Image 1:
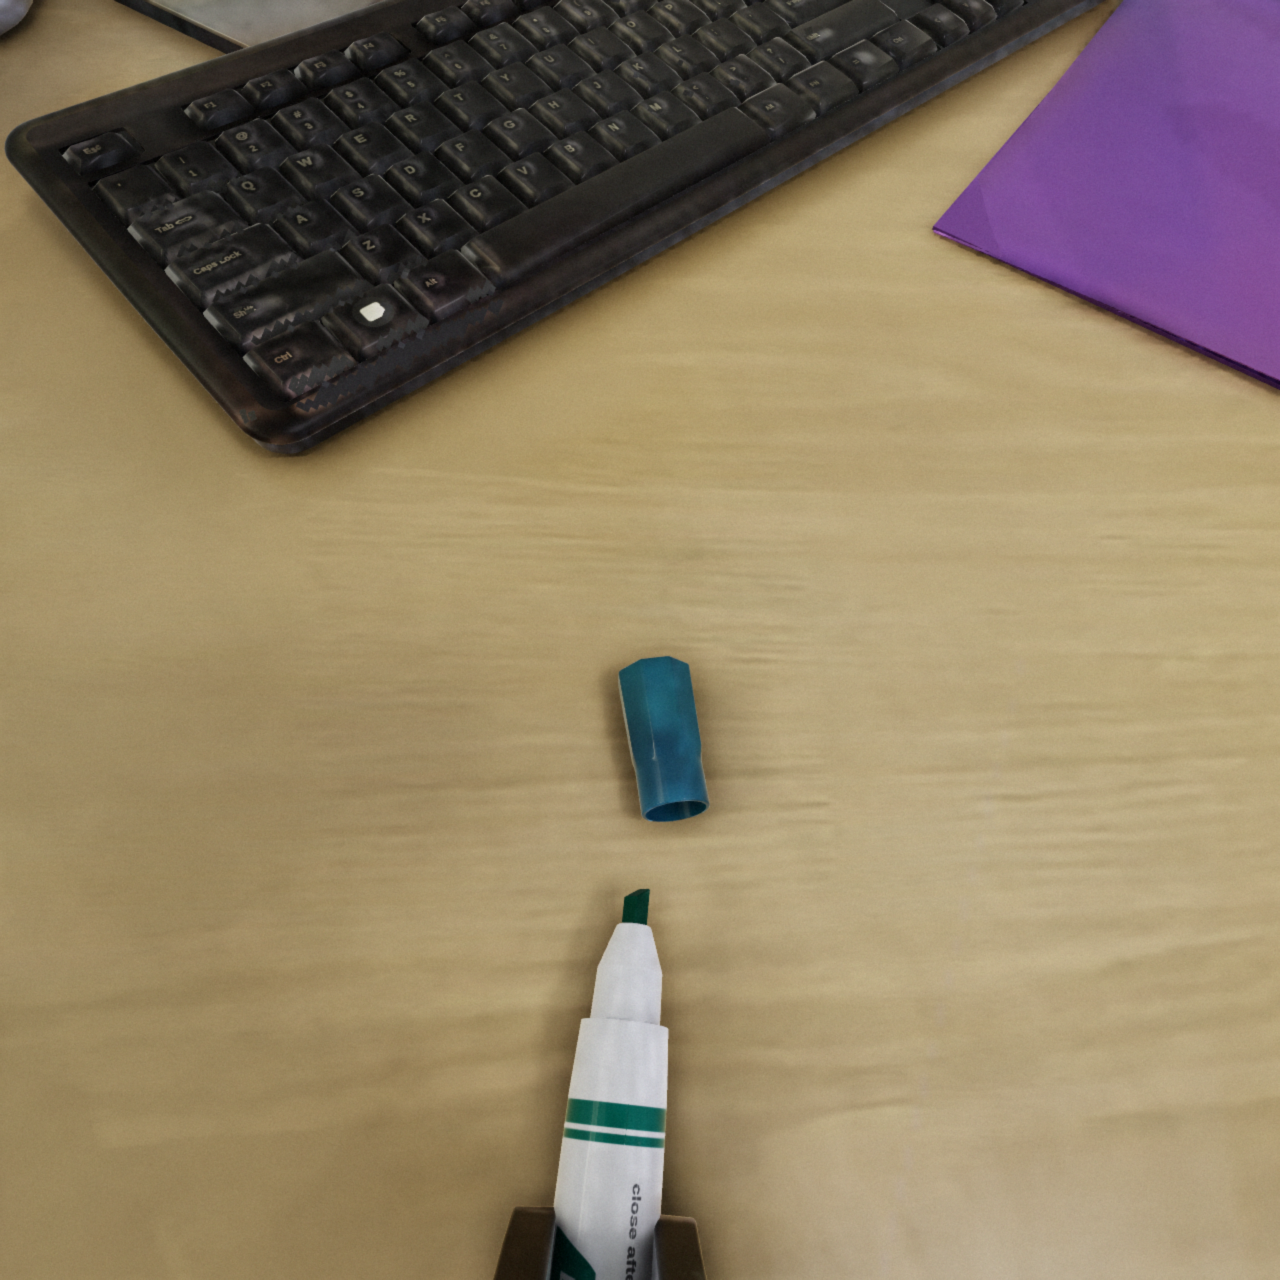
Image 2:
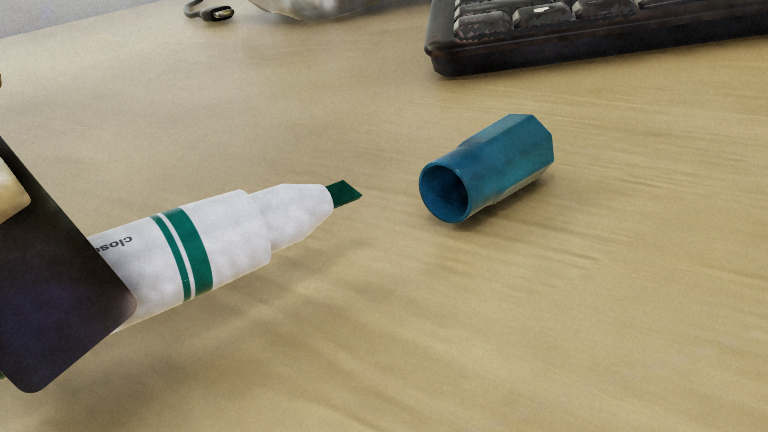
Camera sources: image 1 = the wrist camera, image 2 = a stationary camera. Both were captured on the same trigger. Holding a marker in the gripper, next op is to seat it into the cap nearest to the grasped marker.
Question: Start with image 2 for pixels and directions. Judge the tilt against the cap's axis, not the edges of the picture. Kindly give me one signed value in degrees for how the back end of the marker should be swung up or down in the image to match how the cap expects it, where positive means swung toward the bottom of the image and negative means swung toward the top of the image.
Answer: +6°
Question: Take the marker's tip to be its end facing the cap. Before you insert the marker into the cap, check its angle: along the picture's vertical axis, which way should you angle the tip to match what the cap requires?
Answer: Up
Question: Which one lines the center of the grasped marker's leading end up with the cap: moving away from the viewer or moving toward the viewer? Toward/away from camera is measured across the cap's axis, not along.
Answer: toward
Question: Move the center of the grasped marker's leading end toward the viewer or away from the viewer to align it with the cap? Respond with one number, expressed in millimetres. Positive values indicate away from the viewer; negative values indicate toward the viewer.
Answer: -6.5
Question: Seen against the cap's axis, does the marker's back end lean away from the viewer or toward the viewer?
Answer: away
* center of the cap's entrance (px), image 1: [675, 811]
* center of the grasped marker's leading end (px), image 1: [640, 887]
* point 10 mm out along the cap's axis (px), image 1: [683, 858]
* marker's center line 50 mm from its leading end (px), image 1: [611, 1194]
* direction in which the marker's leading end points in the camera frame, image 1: [0.10, -0.86, 0.49]
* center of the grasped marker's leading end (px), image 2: [357, 191]
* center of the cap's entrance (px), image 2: [443, 193]
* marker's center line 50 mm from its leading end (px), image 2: [126, 280]
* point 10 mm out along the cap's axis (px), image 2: [414, 210]
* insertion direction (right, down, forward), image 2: [0.66, -0.38, 0.65]
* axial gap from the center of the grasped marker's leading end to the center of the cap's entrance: 15.7 mm
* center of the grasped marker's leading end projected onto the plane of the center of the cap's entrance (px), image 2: [405, 166]
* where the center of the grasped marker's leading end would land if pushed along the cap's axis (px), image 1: [629, 809]
